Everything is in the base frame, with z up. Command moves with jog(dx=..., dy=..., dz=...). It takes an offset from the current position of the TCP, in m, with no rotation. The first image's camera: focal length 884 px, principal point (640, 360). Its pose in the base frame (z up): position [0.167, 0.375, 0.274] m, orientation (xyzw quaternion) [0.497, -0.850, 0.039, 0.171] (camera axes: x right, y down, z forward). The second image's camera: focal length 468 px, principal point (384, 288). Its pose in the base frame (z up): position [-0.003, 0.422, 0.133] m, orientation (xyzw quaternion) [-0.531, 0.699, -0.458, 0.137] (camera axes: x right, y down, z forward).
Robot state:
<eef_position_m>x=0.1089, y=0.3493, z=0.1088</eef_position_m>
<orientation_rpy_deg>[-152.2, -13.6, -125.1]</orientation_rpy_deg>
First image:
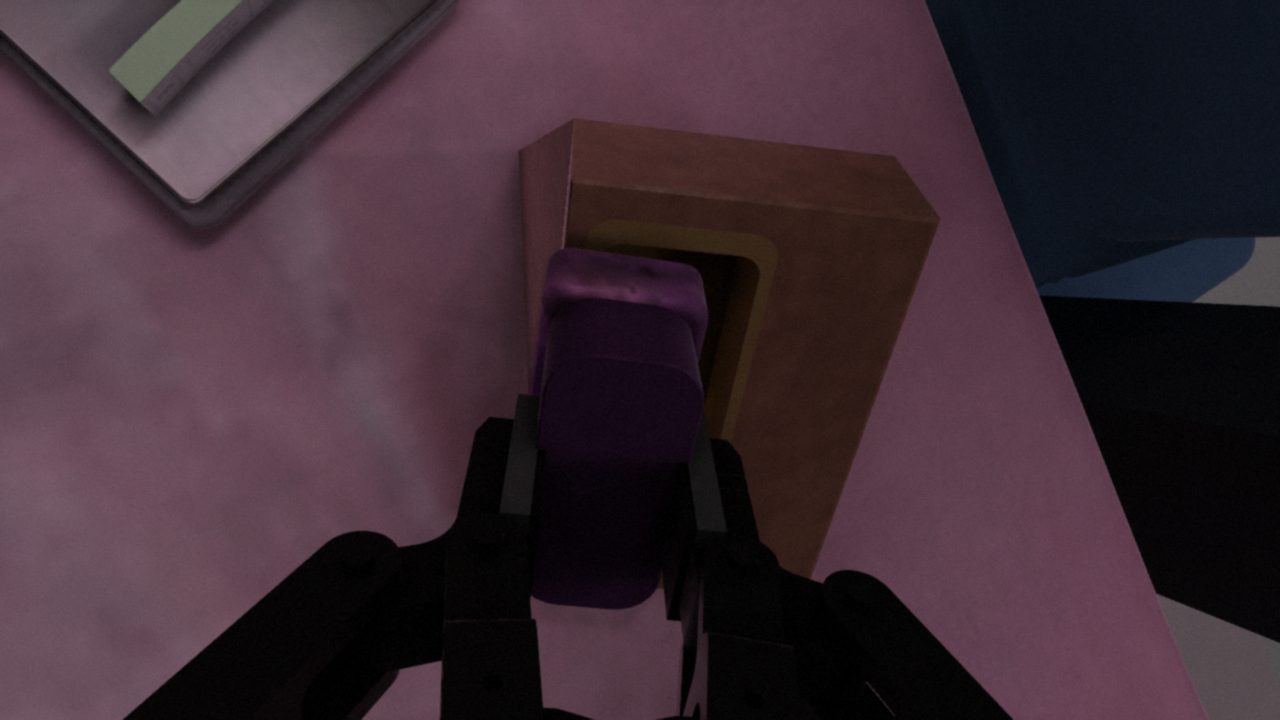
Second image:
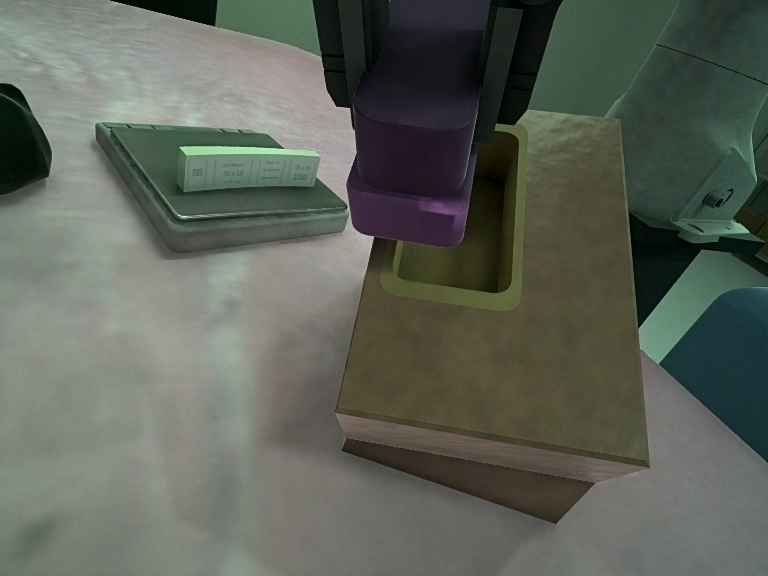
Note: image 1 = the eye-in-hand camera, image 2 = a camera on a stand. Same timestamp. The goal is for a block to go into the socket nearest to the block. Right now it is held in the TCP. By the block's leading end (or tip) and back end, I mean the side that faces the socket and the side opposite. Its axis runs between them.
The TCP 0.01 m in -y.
jog(dx=0.0000, dy=-0.0100, dz=0.0000)
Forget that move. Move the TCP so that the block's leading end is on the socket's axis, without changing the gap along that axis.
jog(dx=-0.0104, dy=-0.0095, dz=0.0013)
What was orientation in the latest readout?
[-152.2, -13.6, -125.1]
